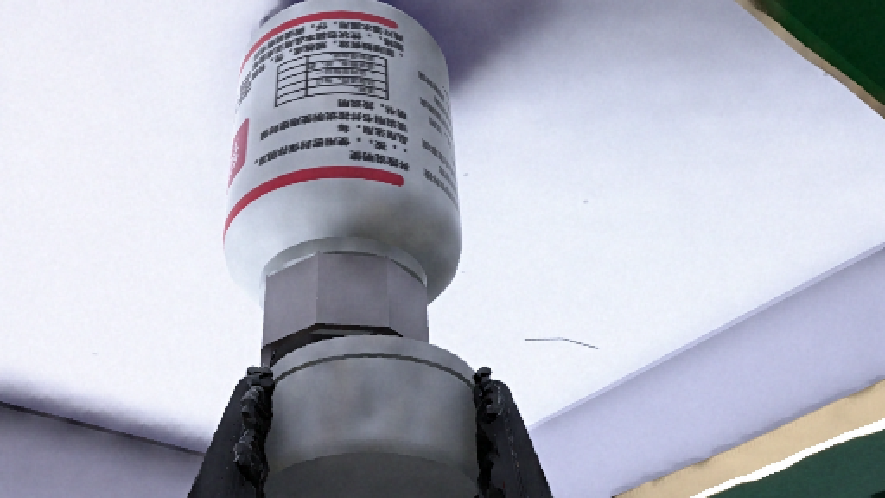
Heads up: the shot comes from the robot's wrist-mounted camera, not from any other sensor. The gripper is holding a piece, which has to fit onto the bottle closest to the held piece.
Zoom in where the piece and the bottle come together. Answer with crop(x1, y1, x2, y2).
crop(190, 108, 580, 498)
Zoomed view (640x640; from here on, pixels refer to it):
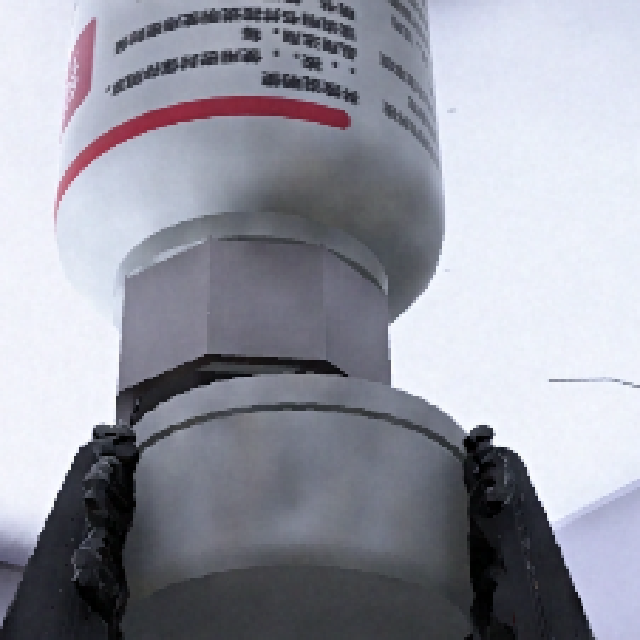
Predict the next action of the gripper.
Move the piece 4.1 mm left. Then push it straight on.
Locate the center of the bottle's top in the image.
(251, 425)
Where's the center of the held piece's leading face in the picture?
(299, 462)
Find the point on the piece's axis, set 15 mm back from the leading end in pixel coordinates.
(296, 634)
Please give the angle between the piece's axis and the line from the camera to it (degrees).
62°
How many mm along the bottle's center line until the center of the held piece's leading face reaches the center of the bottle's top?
3.5 mm
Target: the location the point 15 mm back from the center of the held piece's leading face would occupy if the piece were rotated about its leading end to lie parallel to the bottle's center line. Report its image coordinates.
(302, 634)
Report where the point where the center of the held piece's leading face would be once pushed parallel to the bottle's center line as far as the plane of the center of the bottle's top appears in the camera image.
(299, 426)
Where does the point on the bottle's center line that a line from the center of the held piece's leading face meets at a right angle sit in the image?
(251, 462)
